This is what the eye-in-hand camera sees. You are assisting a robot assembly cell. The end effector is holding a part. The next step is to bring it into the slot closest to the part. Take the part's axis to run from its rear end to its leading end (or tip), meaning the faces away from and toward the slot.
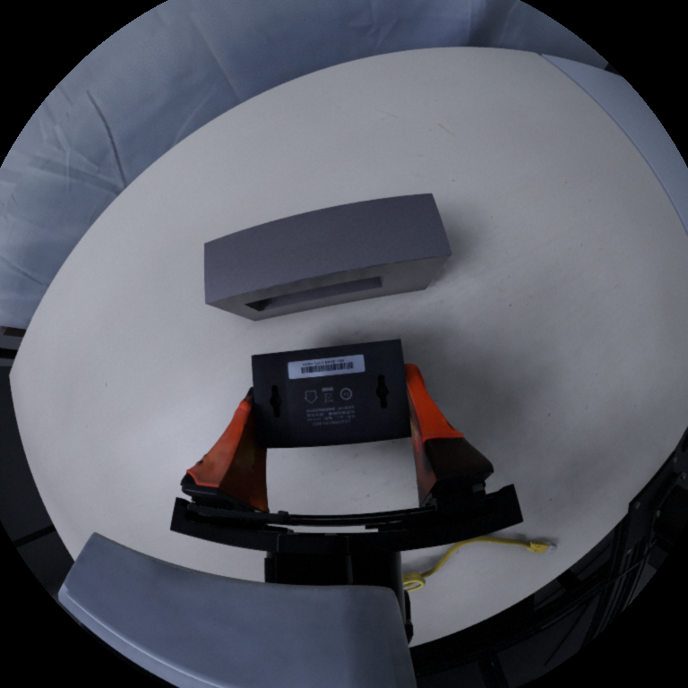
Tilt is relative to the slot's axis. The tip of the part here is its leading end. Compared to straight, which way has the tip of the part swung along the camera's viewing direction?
Away from the camera
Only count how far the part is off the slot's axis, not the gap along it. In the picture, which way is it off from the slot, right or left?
right
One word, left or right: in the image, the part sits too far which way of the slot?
right
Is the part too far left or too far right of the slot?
right
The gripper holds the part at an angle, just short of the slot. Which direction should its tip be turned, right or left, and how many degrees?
Left, 4 degrees
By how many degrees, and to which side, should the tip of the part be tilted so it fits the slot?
4° to the left
